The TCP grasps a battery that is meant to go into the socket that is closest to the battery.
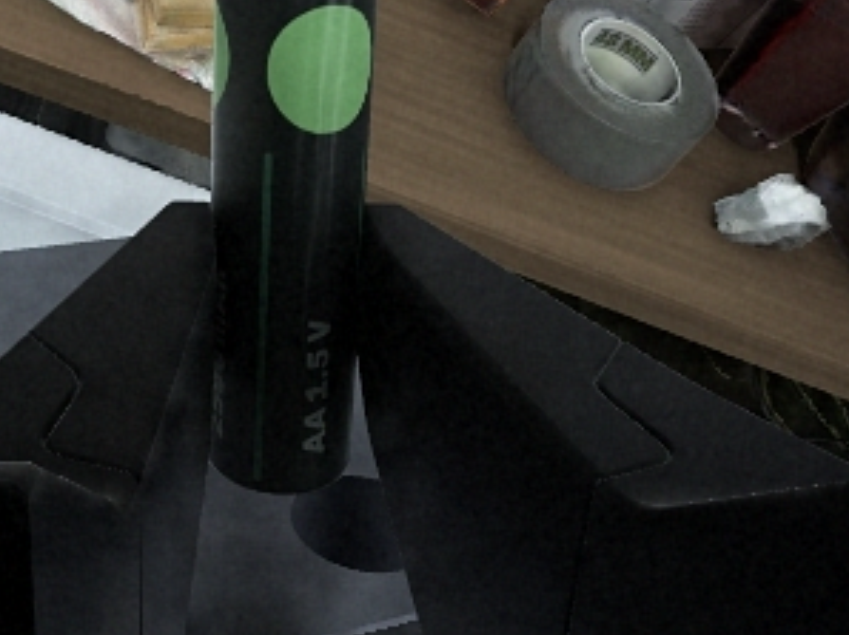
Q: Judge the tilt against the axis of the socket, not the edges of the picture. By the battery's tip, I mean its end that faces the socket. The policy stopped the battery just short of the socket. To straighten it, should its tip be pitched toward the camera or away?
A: Its tip should be pitched away from the camera.
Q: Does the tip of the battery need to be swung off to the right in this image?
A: No.
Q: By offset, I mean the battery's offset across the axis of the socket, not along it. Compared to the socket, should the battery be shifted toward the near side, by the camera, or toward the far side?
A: Toward the far side, 3.4 mm.
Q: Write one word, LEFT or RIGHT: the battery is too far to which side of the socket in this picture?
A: LEFT
